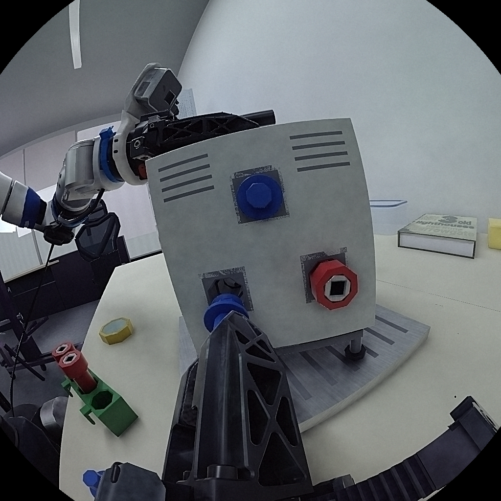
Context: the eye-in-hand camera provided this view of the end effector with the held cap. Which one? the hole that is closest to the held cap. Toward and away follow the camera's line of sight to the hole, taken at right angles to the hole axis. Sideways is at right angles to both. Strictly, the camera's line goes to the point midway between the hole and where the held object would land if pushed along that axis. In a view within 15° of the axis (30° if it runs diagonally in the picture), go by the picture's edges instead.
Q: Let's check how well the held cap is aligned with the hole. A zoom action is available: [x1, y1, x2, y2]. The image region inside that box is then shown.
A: [190, 250, 290, 350]
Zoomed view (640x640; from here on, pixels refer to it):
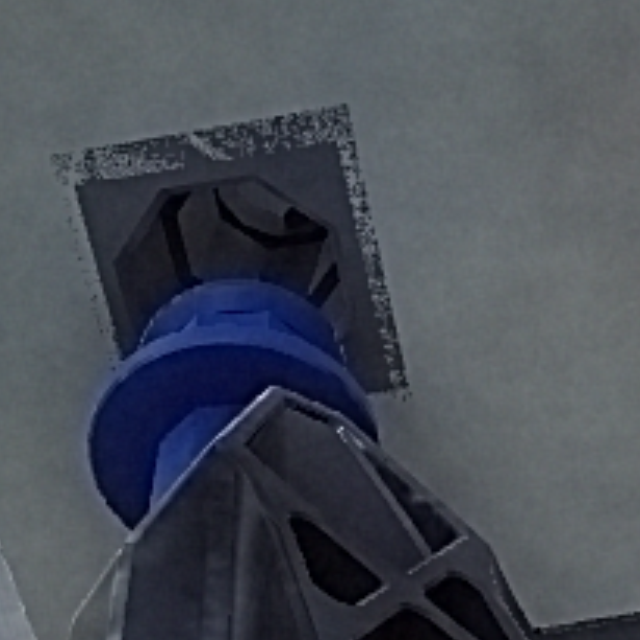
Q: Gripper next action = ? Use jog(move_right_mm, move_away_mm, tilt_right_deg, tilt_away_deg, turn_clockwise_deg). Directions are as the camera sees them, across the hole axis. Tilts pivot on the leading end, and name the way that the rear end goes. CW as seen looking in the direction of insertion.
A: jog(-2.8, -4.3, -8, -4, 0)
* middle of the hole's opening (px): (235, 287)
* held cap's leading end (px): (242, 356)
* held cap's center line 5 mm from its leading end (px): (239, 388)
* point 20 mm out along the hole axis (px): (190, 392)
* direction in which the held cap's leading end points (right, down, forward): [-0.05, -0.31, 0.95]
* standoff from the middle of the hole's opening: 4 mm
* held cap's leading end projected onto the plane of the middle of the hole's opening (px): (249, 339)
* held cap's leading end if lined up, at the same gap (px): (228, 304)
